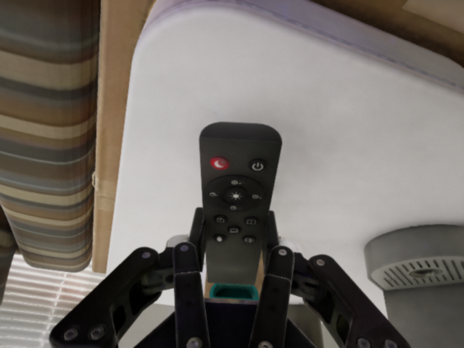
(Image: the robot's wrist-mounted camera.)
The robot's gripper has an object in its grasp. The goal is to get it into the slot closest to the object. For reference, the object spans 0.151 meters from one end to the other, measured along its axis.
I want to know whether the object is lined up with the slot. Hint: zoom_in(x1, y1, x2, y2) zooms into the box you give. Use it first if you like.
zoom_in(130, 120, 310, 300)
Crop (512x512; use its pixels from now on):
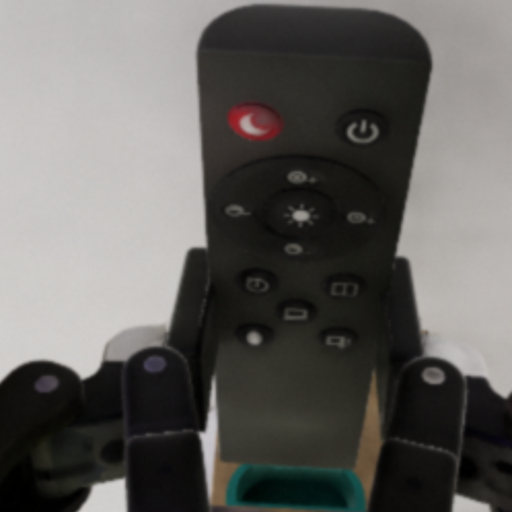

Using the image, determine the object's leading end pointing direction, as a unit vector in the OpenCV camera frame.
[-0.03, 0.68, 0.73]

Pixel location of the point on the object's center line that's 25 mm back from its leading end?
[291, 401]

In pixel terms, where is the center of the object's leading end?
[288, 444]

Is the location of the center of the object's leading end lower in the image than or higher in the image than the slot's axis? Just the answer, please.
lower

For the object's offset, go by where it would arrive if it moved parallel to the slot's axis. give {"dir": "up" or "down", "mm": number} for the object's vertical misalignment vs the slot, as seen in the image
{"dir": "down", "mm": 1.4}

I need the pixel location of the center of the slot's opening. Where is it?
[296, 481]

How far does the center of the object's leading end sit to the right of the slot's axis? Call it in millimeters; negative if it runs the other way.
-3.2

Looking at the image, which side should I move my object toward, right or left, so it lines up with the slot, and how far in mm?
Right, 3.2 mm

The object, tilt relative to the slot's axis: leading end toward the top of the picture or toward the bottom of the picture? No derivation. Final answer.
down

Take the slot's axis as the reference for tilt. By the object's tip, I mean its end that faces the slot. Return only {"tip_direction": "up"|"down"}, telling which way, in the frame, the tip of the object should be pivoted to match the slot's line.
{"tip_direction": "up"}
